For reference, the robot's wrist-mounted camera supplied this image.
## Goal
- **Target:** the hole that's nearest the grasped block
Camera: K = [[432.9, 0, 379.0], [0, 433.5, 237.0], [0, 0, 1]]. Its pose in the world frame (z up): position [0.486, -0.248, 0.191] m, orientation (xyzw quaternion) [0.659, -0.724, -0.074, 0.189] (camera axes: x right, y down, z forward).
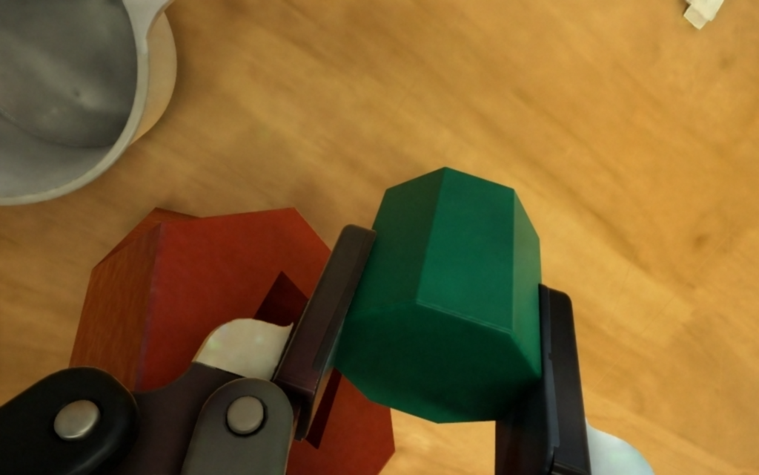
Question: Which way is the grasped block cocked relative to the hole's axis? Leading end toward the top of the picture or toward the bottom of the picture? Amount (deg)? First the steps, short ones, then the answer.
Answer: Leading end at (371, 309)
30 mm back along its center line: (492, 283)
If it were straight, that would be at (488, 266)
The difference has a component of 18.1 px toward the bottom of the picture
At about 5.04 px/mm, that's 18.1 / 5.04 = 3.6 mm
Its tail end leans asin(3.6 / 30) = 7° that way, so its leading end points toward the top of the picture
Answer: Up, 7°

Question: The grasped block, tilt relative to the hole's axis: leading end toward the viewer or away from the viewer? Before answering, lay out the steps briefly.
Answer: If it were straight, the grasped block would be seen about 58° from end-on
It's seen about 56° from end-on
Its tail end leans 58 - 56 = 2° toward the viewer, so its leading end points away from the viewer
Answer: Away

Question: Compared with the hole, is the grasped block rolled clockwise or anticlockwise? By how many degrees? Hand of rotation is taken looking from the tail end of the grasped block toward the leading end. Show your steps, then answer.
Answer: Across its leading end, its midline runs from (348, 382) to (388, 253)
Matched to the hole, that would run from (344, 377) to (391, 258)
So it's rolled about 5° anticlockwise
Answer: Anticlockwise, 5°

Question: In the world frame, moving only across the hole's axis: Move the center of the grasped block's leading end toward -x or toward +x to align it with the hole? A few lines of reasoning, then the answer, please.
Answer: Move toward the bottom of the picture ≈ 4.7 mm, along [-0.82, -0.19, 0.55]
Move away from the viewer ≈ 14.8 mm, along [-0.34, -0.61, -0.71]
x: 4.7 × -0.82 + 14.8 × -0.34 = -8.9 mm
Answer: -x

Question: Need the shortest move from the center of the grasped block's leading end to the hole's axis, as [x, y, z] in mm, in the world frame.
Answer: [-8.8, -10.0, -8.0]

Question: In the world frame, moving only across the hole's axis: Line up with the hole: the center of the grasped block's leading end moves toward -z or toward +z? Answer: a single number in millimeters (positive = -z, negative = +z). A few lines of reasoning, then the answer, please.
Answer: Move toward the bottom of the picture ≈ 4.7 mm, along [-0.82, -0.19, 0.55]
Move away from the viewer ≈ 14.8 mm, along [-0.34, -0.61, -0.71]
z: 4.7 × 0.55 + 14.8 × -0.71 = -7.9 mm
Answer: +7.9

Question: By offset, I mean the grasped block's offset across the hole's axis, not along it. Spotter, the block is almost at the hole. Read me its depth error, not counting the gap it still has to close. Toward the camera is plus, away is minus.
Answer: +14.8 mm

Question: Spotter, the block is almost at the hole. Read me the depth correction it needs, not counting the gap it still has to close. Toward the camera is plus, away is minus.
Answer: -14.8 mm

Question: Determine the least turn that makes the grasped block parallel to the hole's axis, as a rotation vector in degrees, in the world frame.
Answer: [4, 5, 4]

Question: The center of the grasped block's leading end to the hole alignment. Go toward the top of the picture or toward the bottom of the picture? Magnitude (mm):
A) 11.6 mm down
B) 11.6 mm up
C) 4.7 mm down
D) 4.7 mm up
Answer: C
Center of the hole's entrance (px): (298, 354)
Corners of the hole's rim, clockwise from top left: (281, 270), (351, 345), (317, 450), (223, 367)
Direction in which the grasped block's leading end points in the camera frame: [-0.82, 0.26, 0.51]

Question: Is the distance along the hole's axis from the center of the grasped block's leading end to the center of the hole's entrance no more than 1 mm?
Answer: No
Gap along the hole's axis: 39.4 mm
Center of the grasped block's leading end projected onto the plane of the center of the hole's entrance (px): (258, 351)
